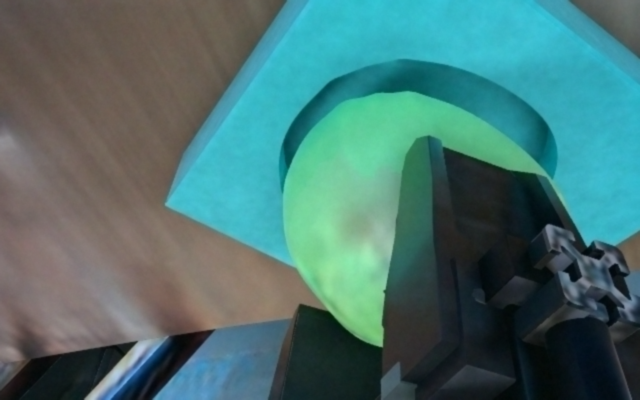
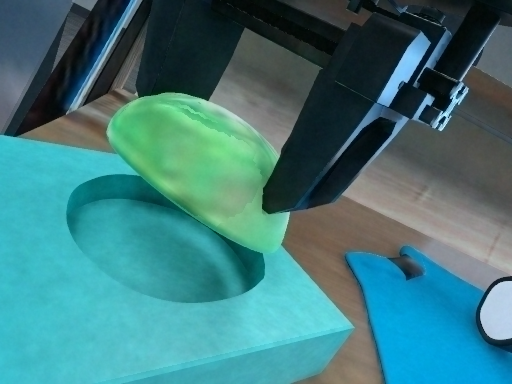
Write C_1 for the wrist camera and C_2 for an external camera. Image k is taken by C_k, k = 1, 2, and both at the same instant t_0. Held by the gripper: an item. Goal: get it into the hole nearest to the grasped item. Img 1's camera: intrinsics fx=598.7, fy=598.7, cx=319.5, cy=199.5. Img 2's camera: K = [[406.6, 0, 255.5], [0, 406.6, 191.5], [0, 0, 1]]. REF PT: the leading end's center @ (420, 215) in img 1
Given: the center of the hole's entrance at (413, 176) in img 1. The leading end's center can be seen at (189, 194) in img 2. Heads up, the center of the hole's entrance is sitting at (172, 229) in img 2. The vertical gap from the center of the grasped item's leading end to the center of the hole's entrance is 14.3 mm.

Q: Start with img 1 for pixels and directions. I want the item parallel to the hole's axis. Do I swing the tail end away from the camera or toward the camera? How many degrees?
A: away, 10 deg
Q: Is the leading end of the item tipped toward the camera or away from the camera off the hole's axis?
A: away
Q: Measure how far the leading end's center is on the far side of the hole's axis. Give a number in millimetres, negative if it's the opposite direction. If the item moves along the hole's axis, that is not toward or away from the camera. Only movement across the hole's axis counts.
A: -0.2
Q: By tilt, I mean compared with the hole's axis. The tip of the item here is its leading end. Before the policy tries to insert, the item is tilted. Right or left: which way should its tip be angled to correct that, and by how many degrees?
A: Left, 18 degrees
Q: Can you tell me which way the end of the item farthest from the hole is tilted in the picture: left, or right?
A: Left
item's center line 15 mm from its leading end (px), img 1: (401, 255)
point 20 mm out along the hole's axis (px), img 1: (417, 234)
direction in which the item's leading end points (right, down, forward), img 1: [0.40, -0.55, 0.74]
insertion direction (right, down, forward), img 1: [0.06, -0.69, 0.72]
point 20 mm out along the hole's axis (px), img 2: (197, 178)
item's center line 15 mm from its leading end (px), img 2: (219, 156)
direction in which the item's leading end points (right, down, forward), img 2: [-0.61, 0.79, 0.03]
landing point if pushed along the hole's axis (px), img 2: (172, 231)
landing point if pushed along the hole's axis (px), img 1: (417, 175)
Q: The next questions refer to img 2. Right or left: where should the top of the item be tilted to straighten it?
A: left
